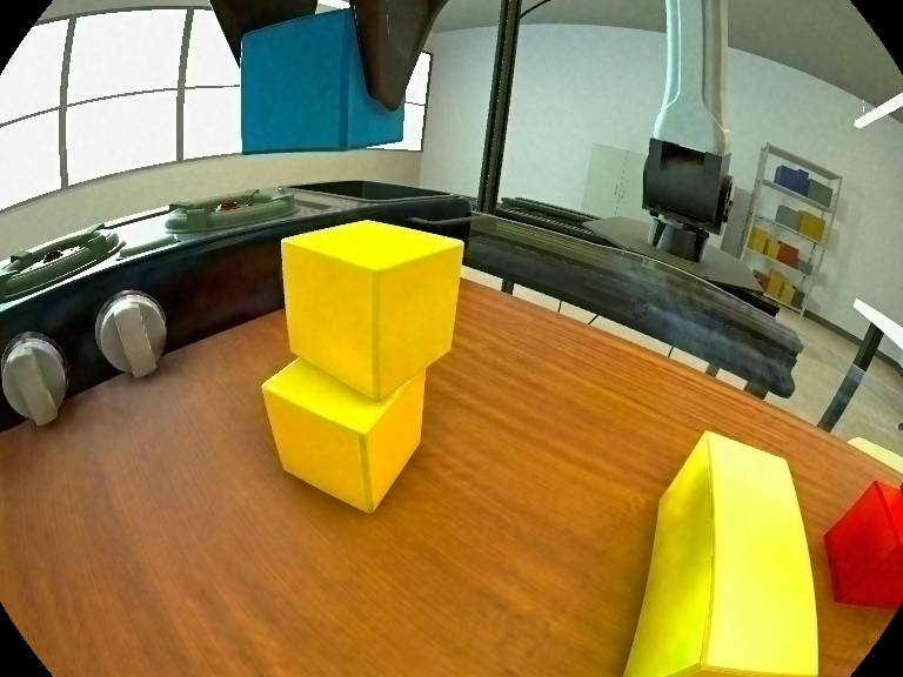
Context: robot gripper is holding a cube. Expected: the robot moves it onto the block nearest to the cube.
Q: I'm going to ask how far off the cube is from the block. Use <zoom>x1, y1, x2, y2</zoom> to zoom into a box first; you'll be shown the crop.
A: <zoom>140, 0, 580, 440</zoom>
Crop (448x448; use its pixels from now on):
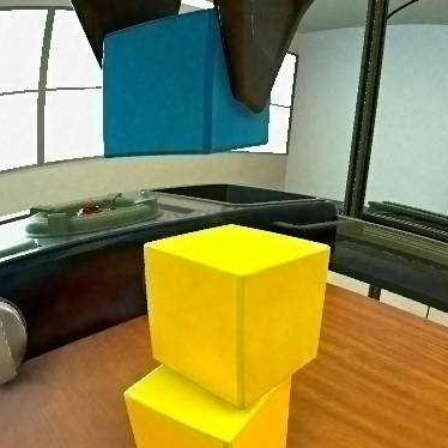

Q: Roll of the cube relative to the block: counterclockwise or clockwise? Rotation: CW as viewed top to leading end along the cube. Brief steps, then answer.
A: Across its leading end, its midline runs from (141, 150) to (243, 149)
Matched to the block, that would run from (153, 148) to (232, 150)
So it's rolled about 15° counterclockwise
So: Counterclockwise

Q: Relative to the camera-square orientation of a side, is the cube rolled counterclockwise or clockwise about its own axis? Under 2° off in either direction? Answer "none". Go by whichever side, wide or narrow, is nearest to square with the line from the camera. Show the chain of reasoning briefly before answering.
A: Across its leading end, its midline runs from (141, 150) to (243, 149)
Square to the camera, that would run from (126, 154) to (249, 146)
So it's rolled about 35° clockwise
So: Clockwise

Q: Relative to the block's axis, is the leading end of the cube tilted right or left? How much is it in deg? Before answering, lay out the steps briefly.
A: Leading end at (188, 148)
20 mm back along its center line: (189, 66)
If it were straight, that would be at (194, 68)
The difference has a component of 4.1 px left
At about 4.33 px/mm, that's 4.1 / 4.33 = 0.9 mm
Its top leans asin(0.9 / 20) = 3° that way, so its leading end points right
So: Right, 3°

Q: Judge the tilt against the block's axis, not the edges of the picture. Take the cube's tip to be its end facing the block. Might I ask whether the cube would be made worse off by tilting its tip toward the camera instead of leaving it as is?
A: No

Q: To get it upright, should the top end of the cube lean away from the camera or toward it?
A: away

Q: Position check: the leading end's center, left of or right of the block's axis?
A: Left

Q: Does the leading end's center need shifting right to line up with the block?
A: Yes

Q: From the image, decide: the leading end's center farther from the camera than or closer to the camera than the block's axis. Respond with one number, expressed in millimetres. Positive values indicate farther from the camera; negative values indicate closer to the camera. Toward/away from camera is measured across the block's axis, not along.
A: +14.2

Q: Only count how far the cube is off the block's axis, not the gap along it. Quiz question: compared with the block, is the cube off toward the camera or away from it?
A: Away from it

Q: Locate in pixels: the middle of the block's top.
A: (236, 241)

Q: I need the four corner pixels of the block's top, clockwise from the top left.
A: (139, 243), (232, 223), (332, 245), (244, 273)

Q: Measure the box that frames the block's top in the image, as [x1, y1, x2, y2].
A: [139, 223, 332, 273]

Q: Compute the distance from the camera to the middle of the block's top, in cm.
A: 8.0 cm

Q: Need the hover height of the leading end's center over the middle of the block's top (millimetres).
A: 20.0 mm

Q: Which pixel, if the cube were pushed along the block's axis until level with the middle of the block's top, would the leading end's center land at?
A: (186, 229)

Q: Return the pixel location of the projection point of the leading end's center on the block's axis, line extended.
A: (241, 148)
